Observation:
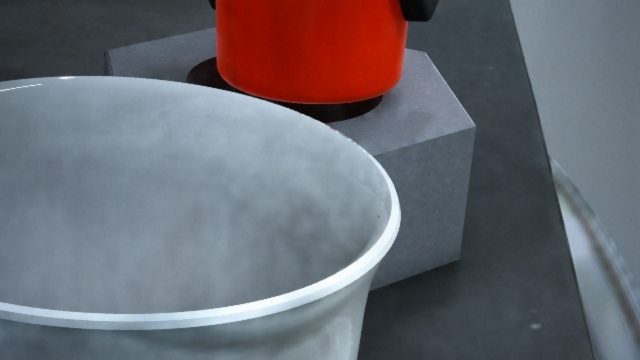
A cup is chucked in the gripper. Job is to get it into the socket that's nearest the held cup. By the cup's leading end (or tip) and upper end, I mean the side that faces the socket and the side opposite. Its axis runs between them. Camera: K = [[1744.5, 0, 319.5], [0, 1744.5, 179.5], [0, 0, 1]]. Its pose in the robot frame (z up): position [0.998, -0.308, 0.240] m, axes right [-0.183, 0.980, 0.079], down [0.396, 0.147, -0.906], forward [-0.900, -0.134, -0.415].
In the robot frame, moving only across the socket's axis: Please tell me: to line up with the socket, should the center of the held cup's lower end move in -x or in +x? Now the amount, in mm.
3.2 mm +x

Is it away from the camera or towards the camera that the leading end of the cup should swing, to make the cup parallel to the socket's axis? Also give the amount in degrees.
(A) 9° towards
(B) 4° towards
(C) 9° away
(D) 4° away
D

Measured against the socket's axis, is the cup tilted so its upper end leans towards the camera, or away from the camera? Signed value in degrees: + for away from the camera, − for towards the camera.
4

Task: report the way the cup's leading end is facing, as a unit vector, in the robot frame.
[0.06, 0.04, -1.00]

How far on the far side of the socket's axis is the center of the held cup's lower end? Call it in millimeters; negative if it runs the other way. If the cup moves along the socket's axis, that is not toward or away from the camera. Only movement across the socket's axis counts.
2.2

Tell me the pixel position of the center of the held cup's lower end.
(308, 78)

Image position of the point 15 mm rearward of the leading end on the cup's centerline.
(311, 25)

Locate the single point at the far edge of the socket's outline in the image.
(288, 51)

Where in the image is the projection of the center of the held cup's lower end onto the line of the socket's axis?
(285, 79)

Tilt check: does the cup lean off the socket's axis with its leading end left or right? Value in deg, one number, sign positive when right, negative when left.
2

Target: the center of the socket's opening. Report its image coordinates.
(284, 85)

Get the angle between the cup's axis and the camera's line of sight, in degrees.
73

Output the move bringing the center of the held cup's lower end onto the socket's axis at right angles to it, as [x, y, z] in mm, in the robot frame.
[3.2, -5.9, 0.0]

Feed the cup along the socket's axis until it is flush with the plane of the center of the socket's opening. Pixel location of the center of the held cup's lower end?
(308, 84)

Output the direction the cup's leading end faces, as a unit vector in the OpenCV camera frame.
[-0.05, 0.93, 0.36]

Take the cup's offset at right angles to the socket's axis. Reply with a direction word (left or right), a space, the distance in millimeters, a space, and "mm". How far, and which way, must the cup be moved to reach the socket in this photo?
left 6.4 mm

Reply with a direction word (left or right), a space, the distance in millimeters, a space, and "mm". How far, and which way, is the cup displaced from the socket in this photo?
right 6.4 mm
